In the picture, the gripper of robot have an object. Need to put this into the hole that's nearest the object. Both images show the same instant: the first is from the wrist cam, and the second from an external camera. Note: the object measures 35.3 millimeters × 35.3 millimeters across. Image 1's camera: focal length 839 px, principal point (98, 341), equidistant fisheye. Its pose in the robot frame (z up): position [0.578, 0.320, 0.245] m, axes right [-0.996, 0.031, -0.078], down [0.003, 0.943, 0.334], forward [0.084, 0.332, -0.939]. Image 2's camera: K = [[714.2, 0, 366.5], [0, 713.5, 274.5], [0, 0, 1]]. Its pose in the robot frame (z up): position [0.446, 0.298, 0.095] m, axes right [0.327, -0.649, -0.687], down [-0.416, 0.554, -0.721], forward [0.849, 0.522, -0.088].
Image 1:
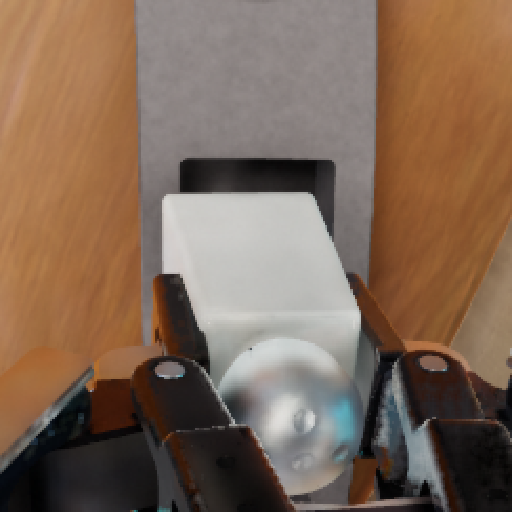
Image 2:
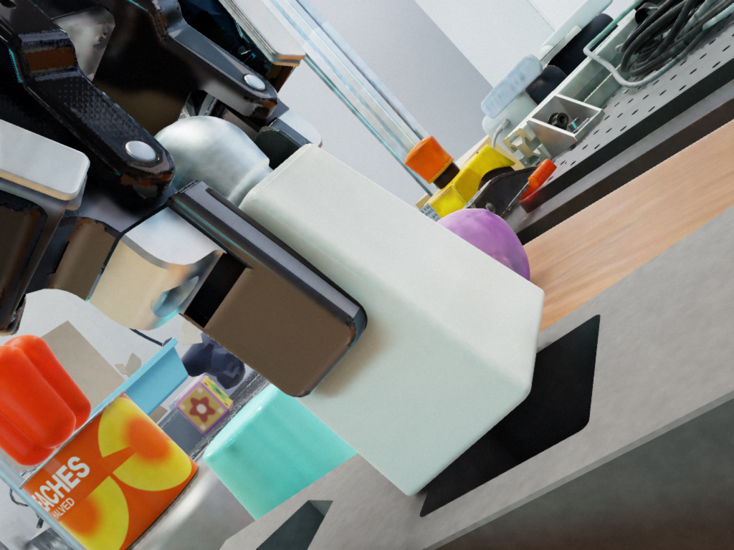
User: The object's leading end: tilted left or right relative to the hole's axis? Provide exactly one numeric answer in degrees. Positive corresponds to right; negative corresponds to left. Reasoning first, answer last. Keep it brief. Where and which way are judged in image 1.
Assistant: Leading end at (236, 261)
50 mm back along its center line: (272, 368)
If it were straight, that would be at (257, 329)
The difference has a component of 18.0 px right
At about 5.39 px/mm, that's 18.0 / 5.39 = 3.3 mm
Its back end leans asin(3.3 / 50) = 4° that way, so its leading end points left
Answer: -4
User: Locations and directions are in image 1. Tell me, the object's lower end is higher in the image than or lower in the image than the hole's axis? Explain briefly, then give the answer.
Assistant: Leading end at (236, 261), hole at (257, 235)
Gap along the axis ≈ 4.3 mm
Pushed straight in, it lands at (234, 257)
Its miss has a component of 22.7 px toward the bottom of the picture
Scale that way ≈ 4.04 px/mm
Offset = 22.7 / 4.04 = 5.6 mm
Answer: Lower
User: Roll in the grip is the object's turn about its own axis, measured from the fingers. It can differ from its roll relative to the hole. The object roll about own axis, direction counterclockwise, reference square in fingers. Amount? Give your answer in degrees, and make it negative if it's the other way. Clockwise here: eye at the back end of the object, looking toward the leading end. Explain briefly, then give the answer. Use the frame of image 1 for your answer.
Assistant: Across its leading end, its midline runs from (162, 263) to (308, 260)
Square in the fingers, that would run from (162, 262) to (308, 262)
So it's rolled about 1° counterclockwise
Answer: 1
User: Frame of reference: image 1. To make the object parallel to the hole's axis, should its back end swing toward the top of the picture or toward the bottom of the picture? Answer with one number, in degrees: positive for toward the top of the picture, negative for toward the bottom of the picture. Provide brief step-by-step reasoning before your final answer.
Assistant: Leading end at (236, 261)
50 mm back along its center line: (272, 368)
If it were straight, that would be at (257, 329)
The difference has a component of 40.0 px toward the bottom of the picture
At about 5.17 px/mm, that's 40.0 / 5.17 = 7.7 mm
Its back end leans asin(7.7 / 50) = 9° that way, so its leading end points toward the top of the picture
Answer: 9
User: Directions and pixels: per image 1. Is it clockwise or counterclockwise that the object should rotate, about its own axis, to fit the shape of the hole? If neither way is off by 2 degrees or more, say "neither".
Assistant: neither
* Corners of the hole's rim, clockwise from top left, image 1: (179, 158), (335, 159), (329, 309), (180, 309)
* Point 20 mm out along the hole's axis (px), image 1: (266, 255)
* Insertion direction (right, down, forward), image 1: [0.08, -0.33, 0.94]
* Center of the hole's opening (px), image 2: (513, 411)
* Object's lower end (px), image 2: (481, 392)
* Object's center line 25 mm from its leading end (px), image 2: (379, 316)
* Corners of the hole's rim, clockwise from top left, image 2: (462, 400), (600, 311), (588, 426), (417, 520)
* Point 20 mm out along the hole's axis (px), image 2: (439, 333)
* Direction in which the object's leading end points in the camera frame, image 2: [0.80, 0.60, 0.06]
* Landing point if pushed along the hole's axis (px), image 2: (496, 407)
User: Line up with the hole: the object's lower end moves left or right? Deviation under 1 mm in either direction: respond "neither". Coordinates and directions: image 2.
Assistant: Right
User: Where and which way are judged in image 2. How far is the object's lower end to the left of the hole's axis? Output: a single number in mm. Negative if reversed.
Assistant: 1.9
